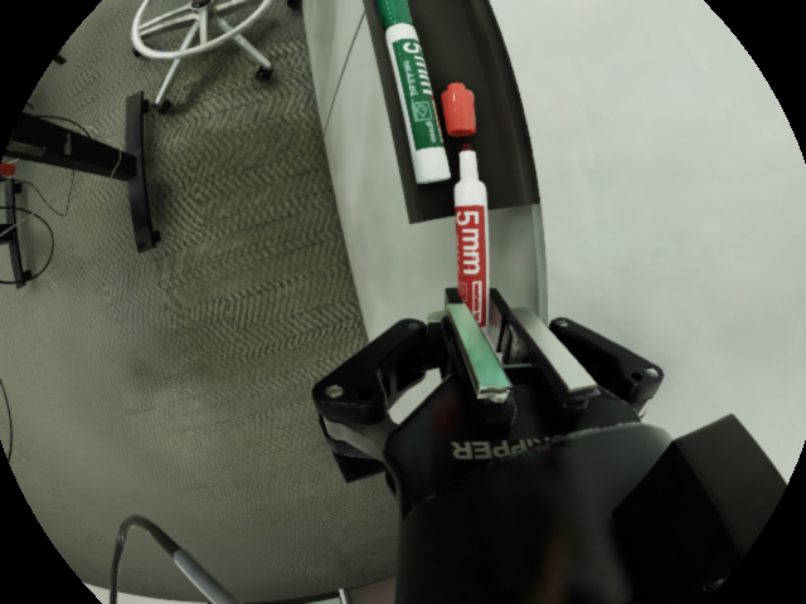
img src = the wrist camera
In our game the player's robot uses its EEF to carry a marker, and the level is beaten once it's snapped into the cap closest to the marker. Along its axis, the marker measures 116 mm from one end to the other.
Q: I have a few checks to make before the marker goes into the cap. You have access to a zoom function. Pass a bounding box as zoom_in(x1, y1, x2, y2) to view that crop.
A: zoom_in(400, 80, 530, 210)
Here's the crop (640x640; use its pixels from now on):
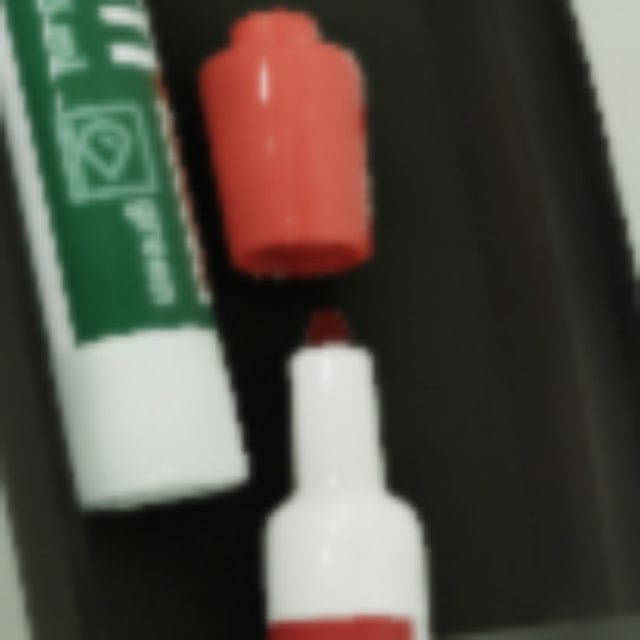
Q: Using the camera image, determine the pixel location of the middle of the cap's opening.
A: x=301, y=259
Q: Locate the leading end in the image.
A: x=326, y=312
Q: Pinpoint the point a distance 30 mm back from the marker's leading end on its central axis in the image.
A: x=346, y=576
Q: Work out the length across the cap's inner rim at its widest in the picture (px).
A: 122 px
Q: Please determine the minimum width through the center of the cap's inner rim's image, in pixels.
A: 31 px
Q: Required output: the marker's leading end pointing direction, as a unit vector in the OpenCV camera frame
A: [-0.06, -0.97, -0.25]
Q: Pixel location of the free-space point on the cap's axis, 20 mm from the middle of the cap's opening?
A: x=317, y=430
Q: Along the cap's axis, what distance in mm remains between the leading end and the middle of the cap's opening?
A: 6.8 mm
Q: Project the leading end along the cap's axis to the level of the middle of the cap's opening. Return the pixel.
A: x=320, y=254
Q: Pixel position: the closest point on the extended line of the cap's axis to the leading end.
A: x=307, y=316
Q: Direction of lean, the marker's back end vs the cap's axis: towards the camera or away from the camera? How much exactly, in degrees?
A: Towards, 2°
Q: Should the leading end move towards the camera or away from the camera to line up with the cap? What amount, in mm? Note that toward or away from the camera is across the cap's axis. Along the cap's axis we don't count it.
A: Hard to tell from this view: somewhere between 6.0 mm towards and 6.0 mm away. I'd look again from closer, or from another side.
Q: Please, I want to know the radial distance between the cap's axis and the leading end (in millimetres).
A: 2.8 mm
